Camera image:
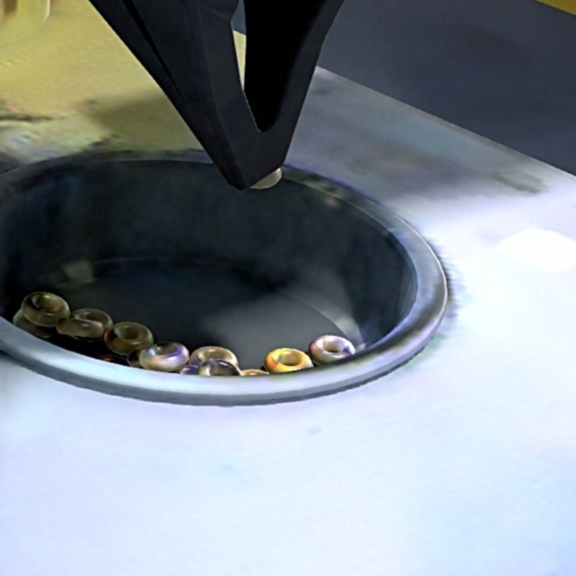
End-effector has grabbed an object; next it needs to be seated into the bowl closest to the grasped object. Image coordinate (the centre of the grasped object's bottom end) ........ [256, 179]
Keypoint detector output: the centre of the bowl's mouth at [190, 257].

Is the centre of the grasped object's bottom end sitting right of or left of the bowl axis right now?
Right
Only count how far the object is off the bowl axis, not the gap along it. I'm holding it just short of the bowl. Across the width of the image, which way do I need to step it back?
To the left.
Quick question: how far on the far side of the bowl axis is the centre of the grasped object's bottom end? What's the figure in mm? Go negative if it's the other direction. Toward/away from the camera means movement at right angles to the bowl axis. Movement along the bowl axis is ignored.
12.9
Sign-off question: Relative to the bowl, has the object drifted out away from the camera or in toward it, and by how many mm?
Out away from the camera, 12.9 mm
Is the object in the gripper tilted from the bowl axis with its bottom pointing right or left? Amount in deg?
Right, 2°
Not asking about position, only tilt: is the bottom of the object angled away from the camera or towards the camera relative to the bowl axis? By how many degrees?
Away, 1°
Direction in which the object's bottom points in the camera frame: [-0.08, 0.87, 0.48]
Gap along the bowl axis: 15.1 mm
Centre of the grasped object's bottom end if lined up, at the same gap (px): [195, 197]
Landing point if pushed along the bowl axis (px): [249, 237]
